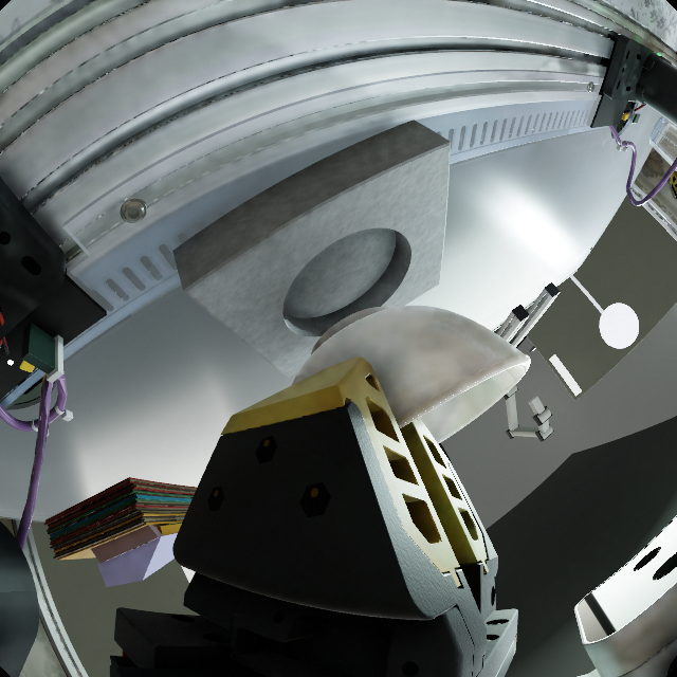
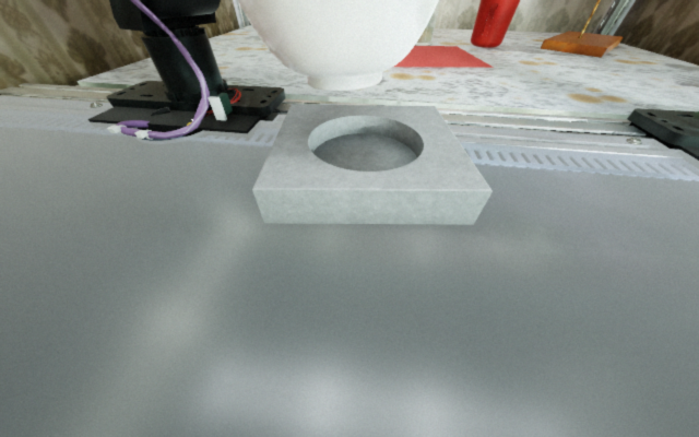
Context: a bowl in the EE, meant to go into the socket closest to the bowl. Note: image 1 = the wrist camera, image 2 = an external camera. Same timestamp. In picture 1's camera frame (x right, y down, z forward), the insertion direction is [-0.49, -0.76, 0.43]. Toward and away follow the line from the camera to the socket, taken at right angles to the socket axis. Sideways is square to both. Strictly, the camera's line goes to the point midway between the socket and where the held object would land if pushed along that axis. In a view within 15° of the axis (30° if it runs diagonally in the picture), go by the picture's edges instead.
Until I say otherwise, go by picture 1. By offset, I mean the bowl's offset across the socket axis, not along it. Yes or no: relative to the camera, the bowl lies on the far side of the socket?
No
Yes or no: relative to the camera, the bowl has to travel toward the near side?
No
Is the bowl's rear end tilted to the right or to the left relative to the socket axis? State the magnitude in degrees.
3° left
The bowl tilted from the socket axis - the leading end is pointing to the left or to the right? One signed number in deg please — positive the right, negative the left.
+3
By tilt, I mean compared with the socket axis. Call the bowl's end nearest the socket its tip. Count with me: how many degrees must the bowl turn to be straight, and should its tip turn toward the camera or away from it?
4 degrees, toward the camera.
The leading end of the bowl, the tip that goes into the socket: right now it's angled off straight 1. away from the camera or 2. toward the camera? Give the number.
1
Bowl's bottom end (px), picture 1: (356, 341)
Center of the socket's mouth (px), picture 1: (351, 288)
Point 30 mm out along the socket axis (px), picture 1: (379, 326)
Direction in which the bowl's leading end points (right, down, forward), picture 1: [-0.42, -0.76, 0.49]
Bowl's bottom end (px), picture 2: (344, 81)
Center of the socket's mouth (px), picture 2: (365, 138)
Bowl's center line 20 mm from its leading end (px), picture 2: (342, 44)
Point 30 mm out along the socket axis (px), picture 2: (368, 96)
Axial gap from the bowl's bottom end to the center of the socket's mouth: 35.5 mm
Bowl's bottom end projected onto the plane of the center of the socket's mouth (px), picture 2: (344, 131)
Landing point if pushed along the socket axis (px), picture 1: (323, 291)
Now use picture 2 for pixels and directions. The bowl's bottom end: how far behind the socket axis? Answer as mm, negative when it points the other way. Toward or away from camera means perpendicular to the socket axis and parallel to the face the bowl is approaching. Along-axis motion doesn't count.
+11.6
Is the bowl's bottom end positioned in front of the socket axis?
No
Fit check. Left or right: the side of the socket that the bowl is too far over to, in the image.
Left
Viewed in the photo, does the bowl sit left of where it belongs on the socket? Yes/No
Yes
